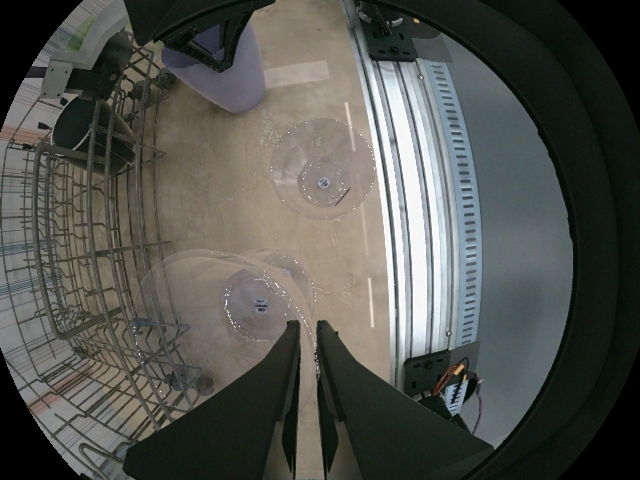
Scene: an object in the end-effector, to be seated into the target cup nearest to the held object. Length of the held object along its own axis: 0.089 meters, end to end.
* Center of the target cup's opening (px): [266, 298]
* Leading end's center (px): [262, 304]
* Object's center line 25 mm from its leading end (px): [252, 314]
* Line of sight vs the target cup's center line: 25°
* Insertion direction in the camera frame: [0.04, -0.09, 1.00]
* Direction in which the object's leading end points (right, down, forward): [-0.01, 0.03, 1.00]
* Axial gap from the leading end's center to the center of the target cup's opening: 21 mm
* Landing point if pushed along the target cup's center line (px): [269, 295]
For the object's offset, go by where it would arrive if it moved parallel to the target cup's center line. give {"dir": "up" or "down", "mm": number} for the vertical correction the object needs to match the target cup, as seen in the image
{"dir": "down", "mm": 2}
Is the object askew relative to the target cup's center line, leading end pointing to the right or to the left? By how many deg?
3° left
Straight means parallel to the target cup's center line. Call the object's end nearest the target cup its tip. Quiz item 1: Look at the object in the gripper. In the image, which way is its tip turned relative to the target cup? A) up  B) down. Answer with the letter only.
B
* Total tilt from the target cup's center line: 7°
